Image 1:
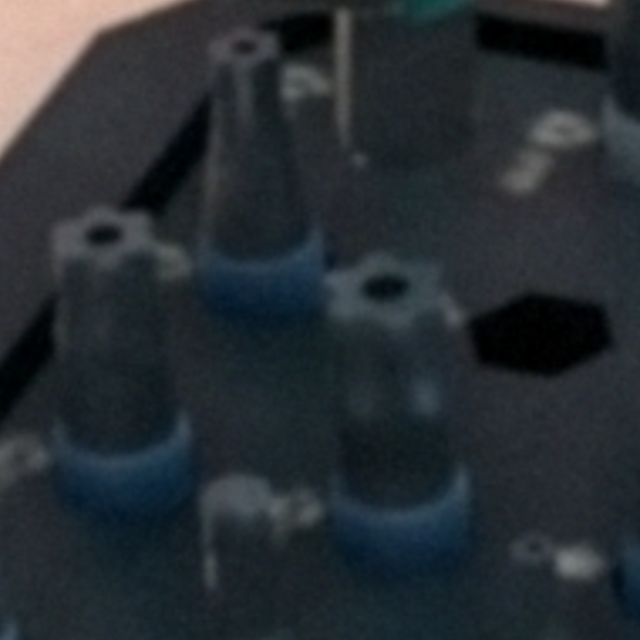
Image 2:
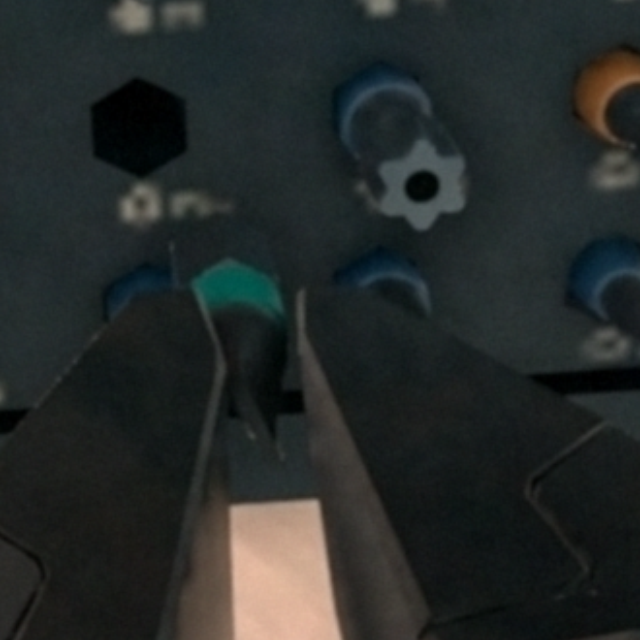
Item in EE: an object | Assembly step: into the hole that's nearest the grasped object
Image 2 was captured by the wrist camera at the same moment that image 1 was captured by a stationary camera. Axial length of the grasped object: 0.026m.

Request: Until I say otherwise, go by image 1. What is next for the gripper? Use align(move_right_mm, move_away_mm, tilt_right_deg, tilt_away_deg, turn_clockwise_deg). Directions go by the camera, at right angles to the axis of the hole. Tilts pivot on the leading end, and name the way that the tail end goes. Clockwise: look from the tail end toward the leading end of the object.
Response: align(6.2, 1.9, -4, 1, 0)
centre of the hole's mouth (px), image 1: (541, 334)
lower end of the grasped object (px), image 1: (405, 142)
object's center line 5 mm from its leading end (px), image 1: (406, 58)
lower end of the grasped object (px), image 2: (218, 258)
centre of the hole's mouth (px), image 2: (139, 128)
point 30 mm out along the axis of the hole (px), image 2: (171, 306)
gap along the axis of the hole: 13 mm
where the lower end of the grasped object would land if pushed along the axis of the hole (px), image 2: (199, 183)
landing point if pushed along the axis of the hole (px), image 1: (421, 364)

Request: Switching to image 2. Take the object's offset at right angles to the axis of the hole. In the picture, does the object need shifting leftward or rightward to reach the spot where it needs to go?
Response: It needs shifting leftward.
